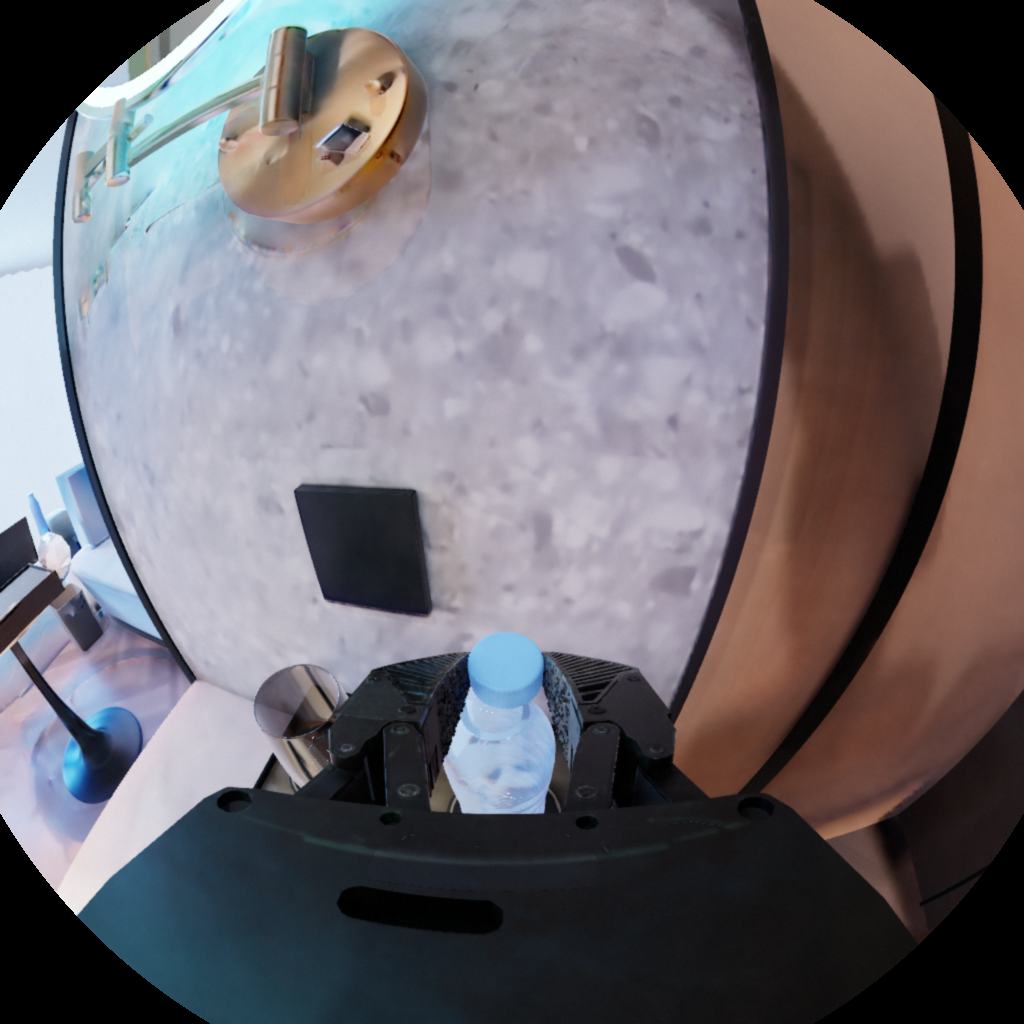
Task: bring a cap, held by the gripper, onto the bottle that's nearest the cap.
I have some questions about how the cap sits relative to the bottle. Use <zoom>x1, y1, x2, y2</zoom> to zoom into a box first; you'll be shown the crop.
<zoom>430, 600, 590, 760</zoom>
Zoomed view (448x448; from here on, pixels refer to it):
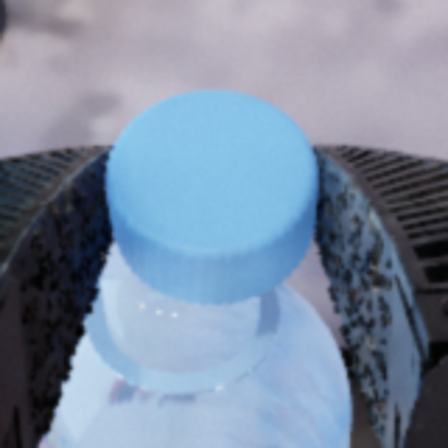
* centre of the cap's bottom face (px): (214, 219)
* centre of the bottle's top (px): (179, 275)
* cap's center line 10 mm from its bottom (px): (212, 182)
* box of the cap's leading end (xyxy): [112, 139, 315, 306]
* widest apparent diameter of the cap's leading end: 203 px
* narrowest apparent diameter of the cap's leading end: 166 px
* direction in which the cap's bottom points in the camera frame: [0.02, 0.83, 0.56]
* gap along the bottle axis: 14.5 mm
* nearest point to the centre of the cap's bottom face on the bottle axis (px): (175, 220)
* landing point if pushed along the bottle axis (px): (216, 274)
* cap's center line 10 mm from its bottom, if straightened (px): (212, 176)

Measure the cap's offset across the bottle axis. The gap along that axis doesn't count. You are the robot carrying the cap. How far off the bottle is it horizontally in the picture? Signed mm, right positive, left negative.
+5.7 mm

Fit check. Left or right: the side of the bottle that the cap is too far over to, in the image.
Right

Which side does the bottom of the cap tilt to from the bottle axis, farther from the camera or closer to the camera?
farther

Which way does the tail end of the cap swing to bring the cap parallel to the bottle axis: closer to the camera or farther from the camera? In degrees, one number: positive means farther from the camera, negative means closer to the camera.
6
